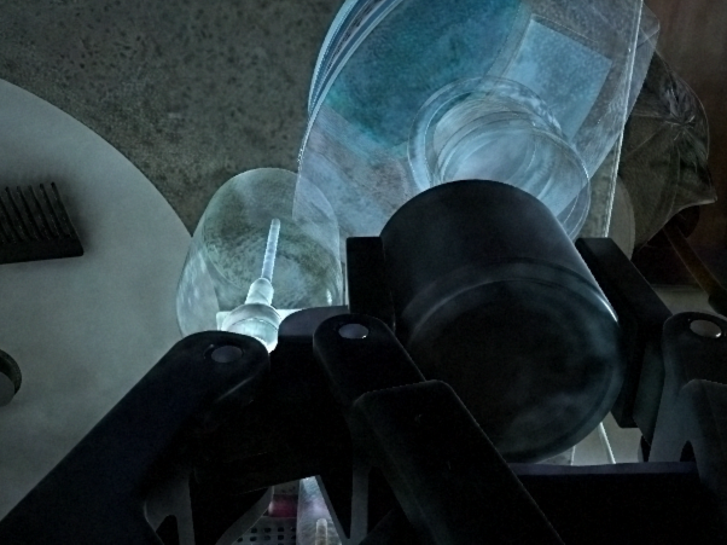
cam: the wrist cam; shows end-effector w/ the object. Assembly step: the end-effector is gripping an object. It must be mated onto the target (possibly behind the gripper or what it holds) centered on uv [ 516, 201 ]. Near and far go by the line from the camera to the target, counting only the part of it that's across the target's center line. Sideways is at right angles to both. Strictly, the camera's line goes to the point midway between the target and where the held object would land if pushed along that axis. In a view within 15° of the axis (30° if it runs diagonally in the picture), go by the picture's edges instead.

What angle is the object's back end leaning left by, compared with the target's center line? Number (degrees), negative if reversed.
0
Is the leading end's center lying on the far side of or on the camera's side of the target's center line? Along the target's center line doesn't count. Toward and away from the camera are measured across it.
Far side
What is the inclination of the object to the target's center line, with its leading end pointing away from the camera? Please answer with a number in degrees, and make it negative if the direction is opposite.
0
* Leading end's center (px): [470, 271]
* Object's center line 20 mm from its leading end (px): [486, 313]
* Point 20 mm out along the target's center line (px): [536, 233]
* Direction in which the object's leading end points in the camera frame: [-0.04, -0.38, 0.92]
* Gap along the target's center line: 18.8 mm
